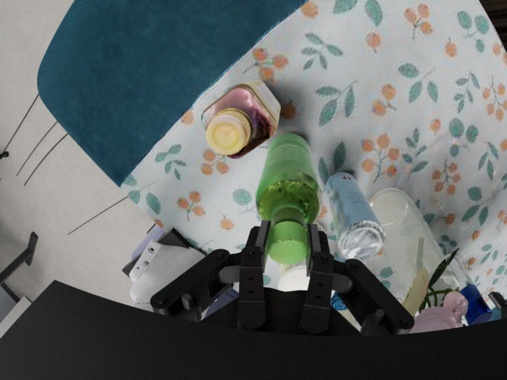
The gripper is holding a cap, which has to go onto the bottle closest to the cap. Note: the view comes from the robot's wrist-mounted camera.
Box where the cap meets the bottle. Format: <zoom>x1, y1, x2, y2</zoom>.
<zoom>240, 180, 340, 280</zoom>
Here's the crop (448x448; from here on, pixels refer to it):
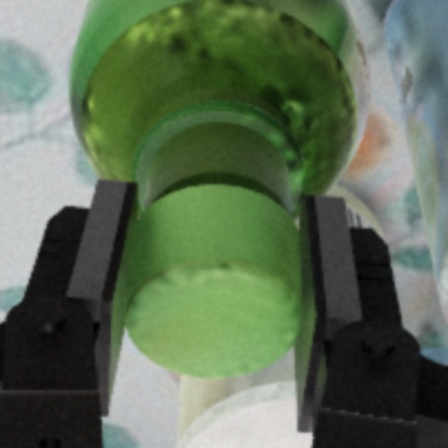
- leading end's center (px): (215, 247)
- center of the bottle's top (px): (217, 236)
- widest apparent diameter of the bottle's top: 151 px
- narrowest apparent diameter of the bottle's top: 124 px
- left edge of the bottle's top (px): (141, 234)
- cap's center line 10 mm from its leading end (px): (214, 290)
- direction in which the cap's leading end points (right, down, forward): [0.11, -0.58, 0.81]
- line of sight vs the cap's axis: 45°
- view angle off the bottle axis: 35°
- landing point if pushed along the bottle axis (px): (215, 238)
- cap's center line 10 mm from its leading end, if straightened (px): (214, 282)
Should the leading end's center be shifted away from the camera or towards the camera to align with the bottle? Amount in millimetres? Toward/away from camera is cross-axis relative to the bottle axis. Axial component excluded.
0.5 mm towards
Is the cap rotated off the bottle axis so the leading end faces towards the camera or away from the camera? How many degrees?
10° towards
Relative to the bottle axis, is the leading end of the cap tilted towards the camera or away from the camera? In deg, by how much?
10° towards
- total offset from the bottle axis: 0.6 mm
